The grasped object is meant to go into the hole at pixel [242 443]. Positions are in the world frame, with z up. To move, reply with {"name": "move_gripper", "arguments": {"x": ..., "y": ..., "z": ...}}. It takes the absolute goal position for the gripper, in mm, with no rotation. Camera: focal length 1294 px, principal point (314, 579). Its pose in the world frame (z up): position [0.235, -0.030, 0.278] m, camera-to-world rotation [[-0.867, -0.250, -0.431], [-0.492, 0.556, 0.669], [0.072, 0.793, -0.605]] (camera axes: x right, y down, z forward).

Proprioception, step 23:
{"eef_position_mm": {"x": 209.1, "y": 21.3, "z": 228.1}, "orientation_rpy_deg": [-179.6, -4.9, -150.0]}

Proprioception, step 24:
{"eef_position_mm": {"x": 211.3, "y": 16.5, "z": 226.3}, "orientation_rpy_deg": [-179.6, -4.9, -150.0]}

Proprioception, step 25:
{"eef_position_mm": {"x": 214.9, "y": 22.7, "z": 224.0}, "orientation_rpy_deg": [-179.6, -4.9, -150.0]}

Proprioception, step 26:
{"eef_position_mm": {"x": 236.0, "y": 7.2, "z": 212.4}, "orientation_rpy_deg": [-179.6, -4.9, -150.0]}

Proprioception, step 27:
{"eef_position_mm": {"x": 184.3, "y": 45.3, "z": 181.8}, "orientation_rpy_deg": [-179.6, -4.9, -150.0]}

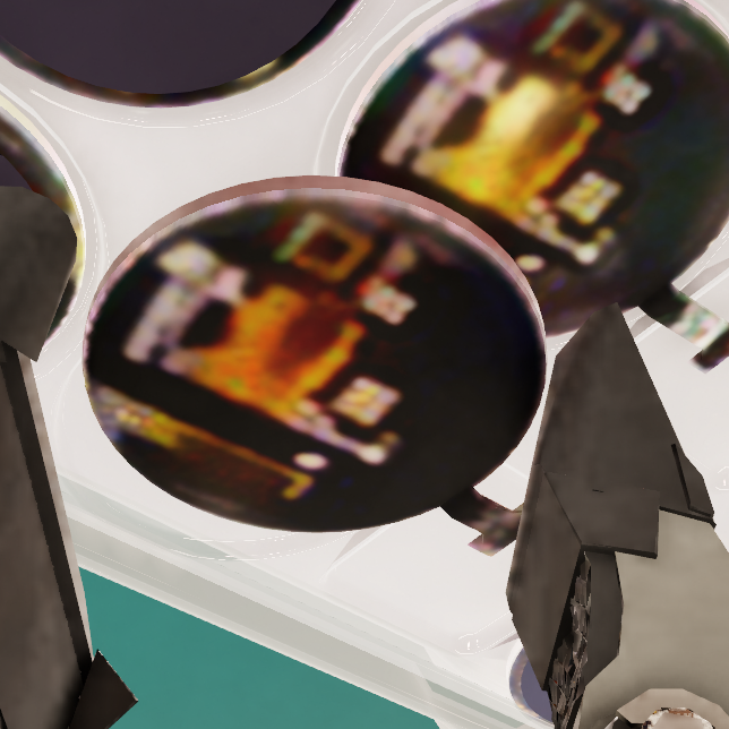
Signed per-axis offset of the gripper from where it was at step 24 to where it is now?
{"x": -27.0, "y": 28.8, "z": -44.5}
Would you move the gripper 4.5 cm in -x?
{"name": "move_gripper", "arguments": {"x": 139.3, "y": 45.3, "z": 181.8}}
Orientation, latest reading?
[-179.6, -4.9, -150.0]
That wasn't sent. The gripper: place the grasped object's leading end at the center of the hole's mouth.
{"name": "move_gripper", "arguments": {"x": 174.2, "y": 78.9, "z": 159.4}}
